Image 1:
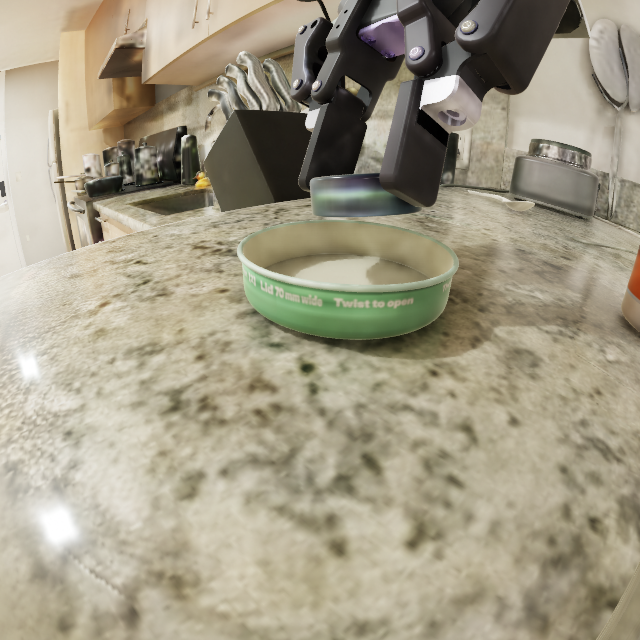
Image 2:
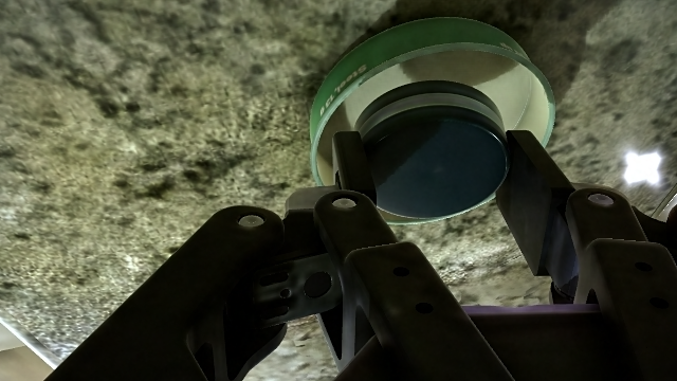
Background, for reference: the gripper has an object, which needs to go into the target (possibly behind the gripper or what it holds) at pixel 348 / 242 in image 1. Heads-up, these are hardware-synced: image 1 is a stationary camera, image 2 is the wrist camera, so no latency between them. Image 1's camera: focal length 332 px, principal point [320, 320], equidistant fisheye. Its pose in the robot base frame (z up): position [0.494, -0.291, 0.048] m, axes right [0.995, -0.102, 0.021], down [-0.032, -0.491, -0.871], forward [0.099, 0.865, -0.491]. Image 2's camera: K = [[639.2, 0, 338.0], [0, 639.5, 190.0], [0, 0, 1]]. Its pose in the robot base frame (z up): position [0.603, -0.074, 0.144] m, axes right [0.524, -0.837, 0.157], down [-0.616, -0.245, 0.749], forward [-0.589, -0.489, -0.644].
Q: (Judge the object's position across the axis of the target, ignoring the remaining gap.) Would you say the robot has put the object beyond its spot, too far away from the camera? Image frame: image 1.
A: Yes
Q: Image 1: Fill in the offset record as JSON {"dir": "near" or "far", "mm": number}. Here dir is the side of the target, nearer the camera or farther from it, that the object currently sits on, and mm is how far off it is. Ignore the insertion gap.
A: {"dir": "far", "mm": 14.1}
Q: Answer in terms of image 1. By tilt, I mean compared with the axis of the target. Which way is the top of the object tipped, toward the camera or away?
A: away
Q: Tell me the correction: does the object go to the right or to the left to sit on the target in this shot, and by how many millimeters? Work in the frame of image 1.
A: To the left, 5.9 millimeters
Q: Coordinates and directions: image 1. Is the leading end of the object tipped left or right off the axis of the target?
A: right
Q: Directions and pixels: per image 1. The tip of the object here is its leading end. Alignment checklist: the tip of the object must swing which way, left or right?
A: left
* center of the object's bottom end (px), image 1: [367, 211]
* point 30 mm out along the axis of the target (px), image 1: [353, 152]
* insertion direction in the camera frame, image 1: [-0.02, 0.87, 0.49]
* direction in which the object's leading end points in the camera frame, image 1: [0.09, 0.91, 0.40]
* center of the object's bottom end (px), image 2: [426, 136]
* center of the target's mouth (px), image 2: [433, 148]
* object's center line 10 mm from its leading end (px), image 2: [430, 164]
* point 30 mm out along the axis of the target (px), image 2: [462, 228]
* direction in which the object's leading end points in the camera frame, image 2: [-0.01, -0.77, 0.64]
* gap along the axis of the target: 8.6 mm
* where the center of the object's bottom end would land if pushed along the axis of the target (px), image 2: [418, 114]
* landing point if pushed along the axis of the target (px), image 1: [366, 233]
